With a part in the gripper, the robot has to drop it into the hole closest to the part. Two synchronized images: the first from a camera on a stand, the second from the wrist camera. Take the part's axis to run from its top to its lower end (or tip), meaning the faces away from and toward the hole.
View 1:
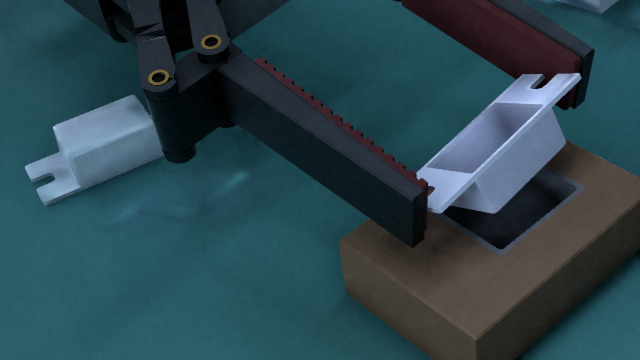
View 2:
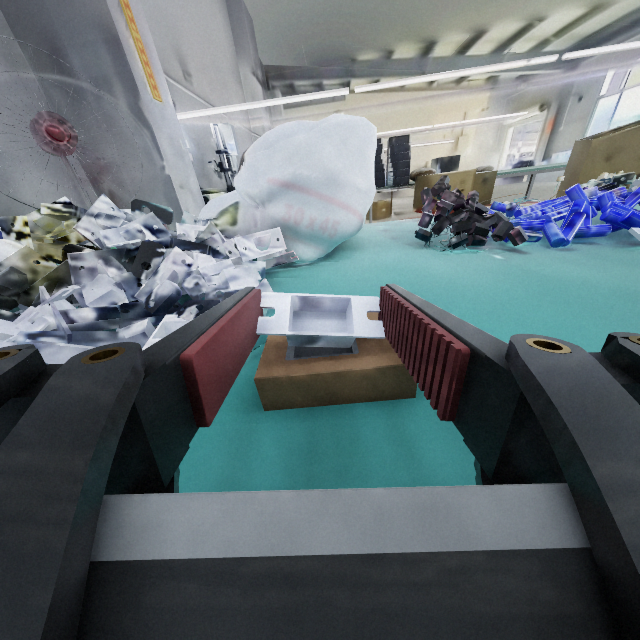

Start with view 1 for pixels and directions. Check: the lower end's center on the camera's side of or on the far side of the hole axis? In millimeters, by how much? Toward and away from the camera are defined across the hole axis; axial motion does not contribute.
0 mm
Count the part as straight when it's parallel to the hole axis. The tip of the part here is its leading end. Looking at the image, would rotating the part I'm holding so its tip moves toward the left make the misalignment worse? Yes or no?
No
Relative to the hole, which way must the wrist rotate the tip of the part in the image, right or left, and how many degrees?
Left, 27 degrees
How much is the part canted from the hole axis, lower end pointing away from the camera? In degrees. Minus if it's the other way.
-11
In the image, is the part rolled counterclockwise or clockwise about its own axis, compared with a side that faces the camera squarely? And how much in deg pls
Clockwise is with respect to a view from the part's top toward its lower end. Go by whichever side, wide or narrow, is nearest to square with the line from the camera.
counterclockwise, 31°
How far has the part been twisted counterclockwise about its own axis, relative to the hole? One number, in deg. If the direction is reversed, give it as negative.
-1
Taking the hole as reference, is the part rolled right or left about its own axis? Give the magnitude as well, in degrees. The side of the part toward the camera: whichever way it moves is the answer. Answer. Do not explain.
left, 1°
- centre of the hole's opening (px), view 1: (507, 198)
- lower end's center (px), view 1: (506, 175)
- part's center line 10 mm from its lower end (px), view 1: (491, 148)
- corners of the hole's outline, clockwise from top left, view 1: (436, 209), (513, 152), (578, 188), (501, 250)
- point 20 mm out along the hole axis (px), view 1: (508, 148)
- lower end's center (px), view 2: (319, 328)
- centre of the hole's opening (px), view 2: (321, 341)
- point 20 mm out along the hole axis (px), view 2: (317, 310)
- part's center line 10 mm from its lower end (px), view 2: (320, 318)
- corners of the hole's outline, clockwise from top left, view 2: (293, 332), (349, 326), (355, 352), (288, 358)
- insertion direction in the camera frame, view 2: [0.11, 0.86, 0.49]
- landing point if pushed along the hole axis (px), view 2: (321, 342)
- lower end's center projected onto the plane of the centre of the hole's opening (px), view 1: (506, 197)
